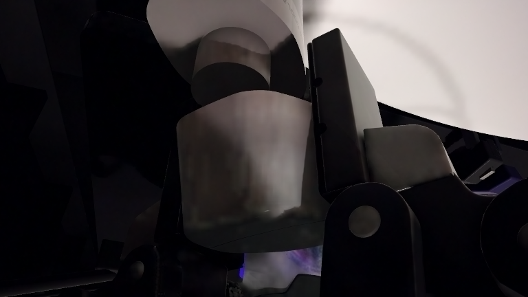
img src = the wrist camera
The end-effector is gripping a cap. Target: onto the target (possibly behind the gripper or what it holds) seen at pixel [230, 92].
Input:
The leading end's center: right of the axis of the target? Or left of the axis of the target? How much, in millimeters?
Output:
right, 9.8 mm
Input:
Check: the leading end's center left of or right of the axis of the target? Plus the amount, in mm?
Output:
right, 9.8 mm
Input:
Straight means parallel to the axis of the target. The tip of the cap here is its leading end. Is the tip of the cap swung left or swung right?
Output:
It's swung left.
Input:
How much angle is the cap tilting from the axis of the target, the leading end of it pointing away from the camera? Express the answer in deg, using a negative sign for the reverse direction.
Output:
-11.8
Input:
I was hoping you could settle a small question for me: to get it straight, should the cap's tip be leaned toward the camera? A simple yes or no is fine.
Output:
No
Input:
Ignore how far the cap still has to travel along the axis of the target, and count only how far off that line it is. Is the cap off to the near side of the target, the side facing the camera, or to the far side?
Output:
far
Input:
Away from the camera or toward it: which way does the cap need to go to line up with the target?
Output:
toward
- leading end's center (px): [271, 140]
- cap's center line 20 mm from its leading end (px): [286, 231]
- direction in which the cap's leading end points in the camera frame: [-0.14, -0.91, 0.38]
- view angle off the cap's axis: 66.8 deg
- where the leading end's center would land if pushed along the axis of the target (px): [272, 103]
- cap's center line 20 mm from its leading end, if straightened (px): [271, 226]
